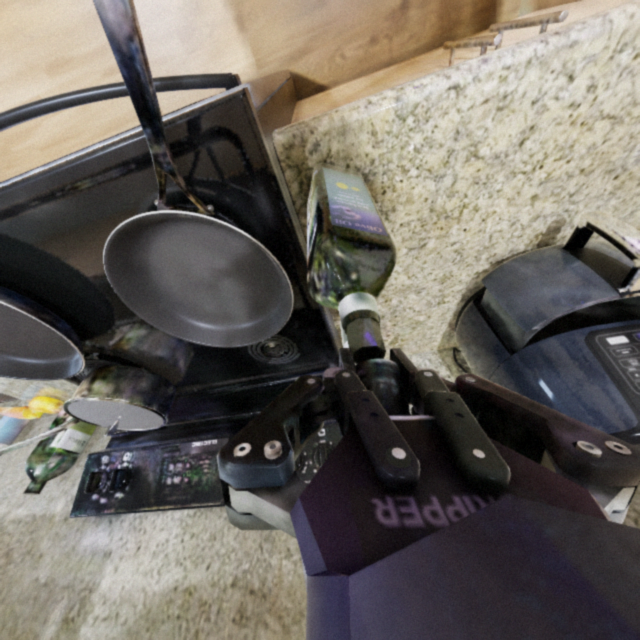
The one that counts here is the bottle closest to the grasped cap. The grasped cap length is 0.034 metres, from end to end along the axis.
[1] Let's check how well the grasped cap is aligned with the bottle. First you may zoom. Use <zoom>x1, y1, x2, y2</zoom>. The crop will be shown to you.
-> <zoom>300, 320, 410, 430</zoom>
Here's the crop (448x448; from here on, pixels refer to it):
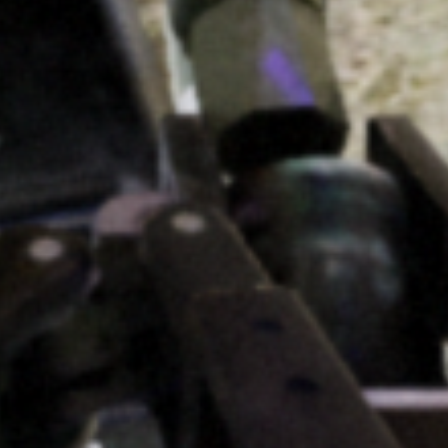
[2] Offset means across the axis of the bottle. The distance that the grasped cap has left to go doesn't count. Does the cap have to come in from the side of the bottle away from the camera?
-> No
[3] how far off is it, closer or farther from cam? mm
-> closer, 2.8 mm
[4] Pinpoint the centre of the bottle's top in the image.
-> (276, 148)
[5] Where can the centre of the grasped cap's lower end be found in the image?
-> (303, 209)
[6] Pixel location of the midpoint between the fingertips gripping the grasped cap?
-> (282, 163)
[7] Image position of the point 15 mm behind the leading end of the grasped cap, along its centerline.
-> (319, 298)
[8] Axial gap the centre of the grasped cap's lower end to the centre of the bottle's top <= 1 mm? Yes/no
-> No
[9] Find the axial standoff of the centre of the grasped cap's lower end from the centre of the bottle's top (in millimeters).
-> 14.0
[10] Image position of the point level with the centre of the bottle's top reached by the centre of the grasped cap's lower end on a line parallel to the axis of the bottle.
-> (287, 136)
